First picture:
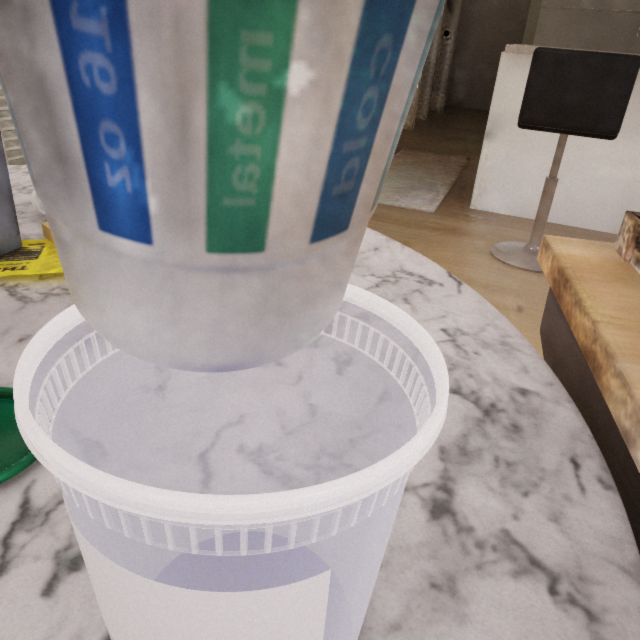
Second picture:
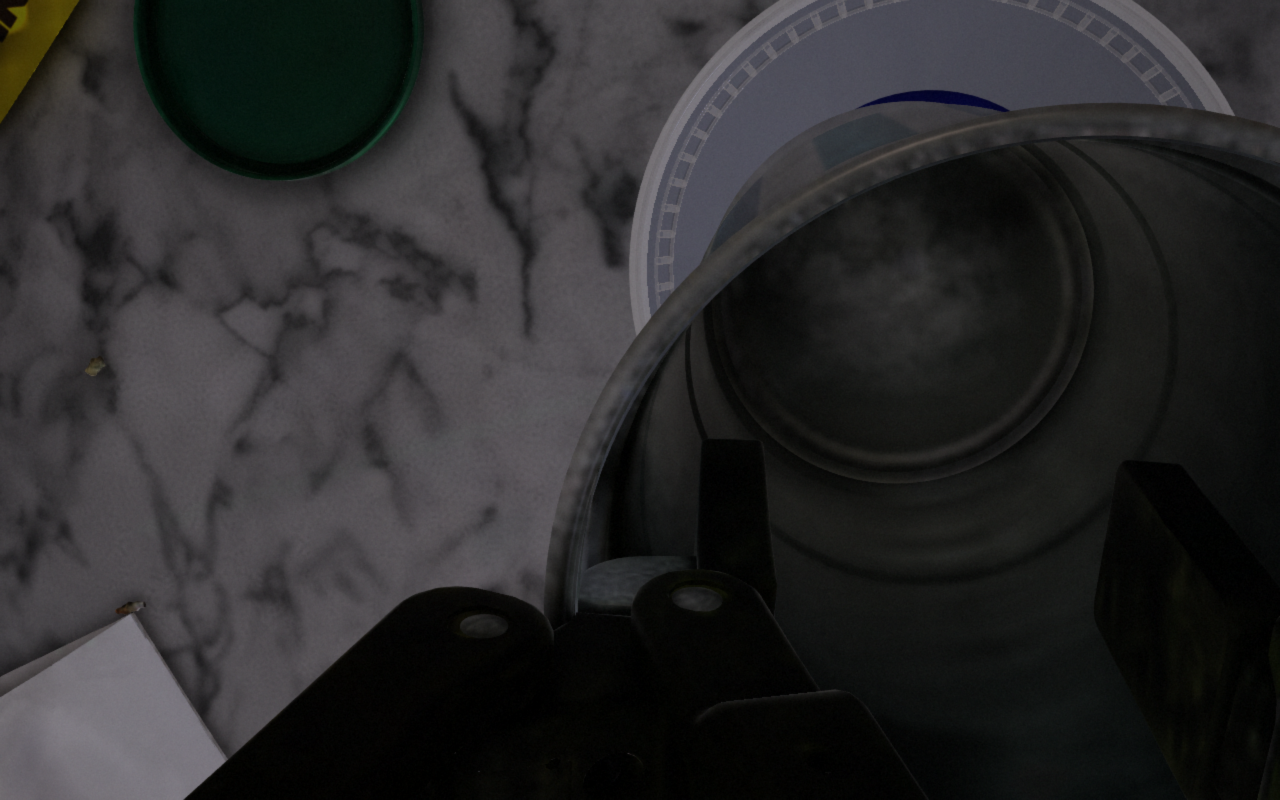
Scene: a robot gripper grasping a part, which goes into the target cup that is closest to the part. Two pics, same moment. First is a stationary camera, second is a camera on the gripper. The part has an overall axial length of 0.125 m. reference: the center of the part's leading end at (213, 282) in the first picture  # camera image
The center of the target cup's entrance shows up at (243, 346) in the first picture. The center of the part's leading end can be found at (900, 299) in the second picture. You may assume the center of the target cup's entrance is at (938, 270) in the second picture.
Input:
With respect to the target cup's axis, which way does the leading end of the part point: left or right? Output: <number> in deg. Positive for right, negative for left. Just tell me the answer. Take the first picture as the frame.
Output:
-2.3

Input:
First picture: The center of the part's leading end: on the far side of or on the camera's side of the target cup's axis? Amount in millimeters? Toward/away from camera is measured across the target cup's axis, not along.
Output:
camera's side, 1.1 mm

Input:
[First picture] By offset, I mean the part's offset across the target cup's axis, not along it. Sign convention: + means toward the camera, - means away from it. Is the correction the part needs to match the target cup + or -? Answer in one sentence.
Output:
The correction is -.

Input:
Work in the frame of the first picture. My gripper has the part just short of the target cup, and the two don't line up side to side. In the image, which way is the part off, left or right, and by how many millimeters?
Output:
Left, 8.0 mm

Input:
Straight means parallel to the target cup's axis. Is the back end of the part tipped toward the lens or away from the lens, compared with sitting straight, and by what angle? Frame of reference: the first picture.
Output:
Toward the lens, 13.6°
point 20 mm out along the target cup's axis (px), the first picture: (244, 282)
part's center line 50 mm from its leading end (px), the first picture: (216, 88)
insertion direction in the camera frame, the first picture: [-0.07, 0.88, 0.48]
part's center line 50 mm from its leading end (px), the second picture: (946, 393)
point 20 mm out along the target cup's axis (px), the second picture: (942, 275)
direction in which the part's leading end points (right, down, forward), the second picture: [0.04, -0.33, 0.94]
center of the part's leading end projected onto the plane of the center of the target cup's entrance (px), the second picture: (899, 292)
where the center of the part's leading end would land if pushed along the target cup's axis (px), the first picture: (215, 349)
